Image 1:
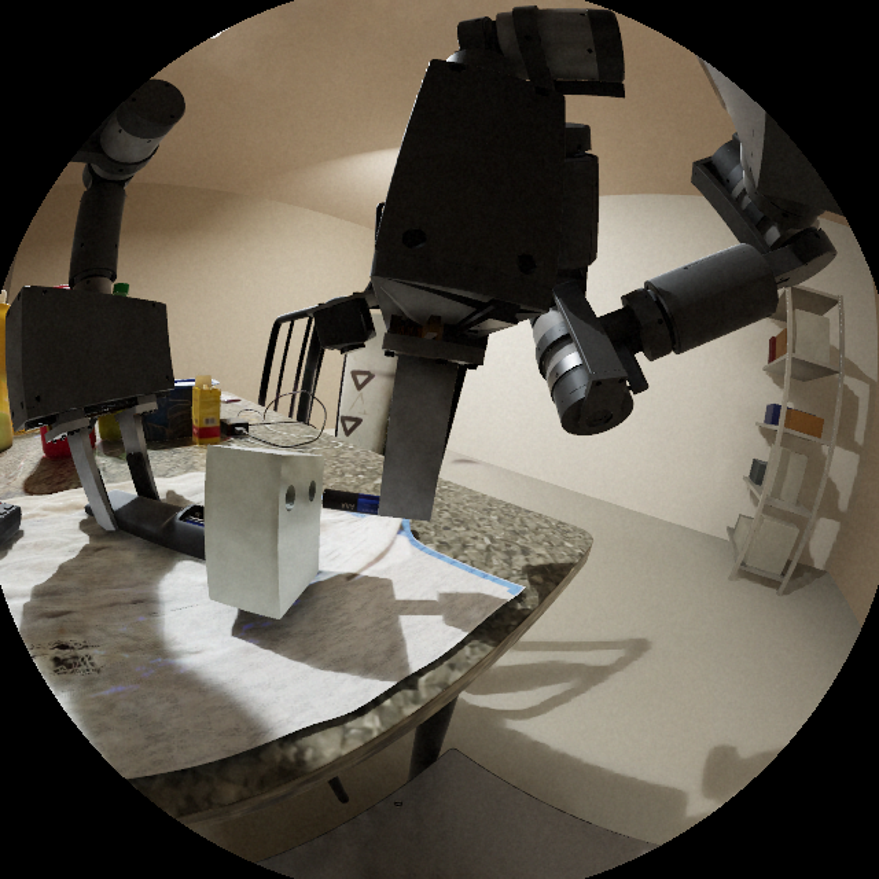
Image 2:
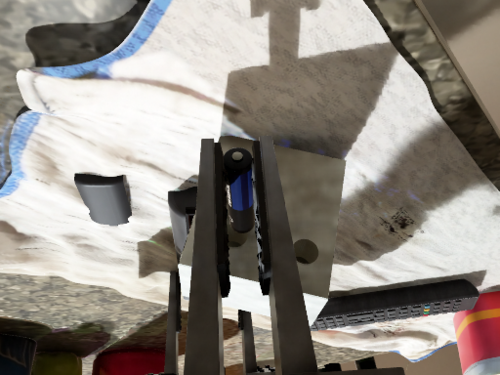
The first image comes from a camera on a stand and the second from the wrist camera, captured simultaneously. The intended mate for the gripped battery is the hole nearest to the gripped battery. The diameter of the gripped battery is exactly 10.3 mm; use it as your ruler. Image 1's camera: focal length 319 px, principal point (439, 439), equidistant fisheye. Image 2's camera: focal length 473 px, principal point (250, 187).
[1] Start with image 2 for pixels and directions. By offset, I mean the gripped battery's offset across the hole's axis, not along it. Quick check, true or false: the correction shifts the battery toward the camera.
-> True
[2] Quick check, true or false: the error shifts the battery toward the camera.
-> False
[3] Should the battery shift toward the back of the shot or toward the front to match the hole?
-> Toward the front
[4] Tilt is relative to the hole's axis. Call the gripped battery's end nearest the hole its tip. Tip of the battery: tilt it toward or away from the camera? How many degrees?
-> Away, 2.9°
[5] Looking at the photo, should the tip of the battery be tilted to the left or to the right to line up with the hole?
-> To the left.
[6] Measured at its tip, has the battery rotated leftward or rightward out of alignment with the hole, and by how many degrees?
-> Rightward, 6.2°
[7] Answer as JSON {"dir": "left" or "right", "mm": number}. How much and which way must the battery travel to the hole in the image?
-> {"dir": "left", "mm": 2.9}
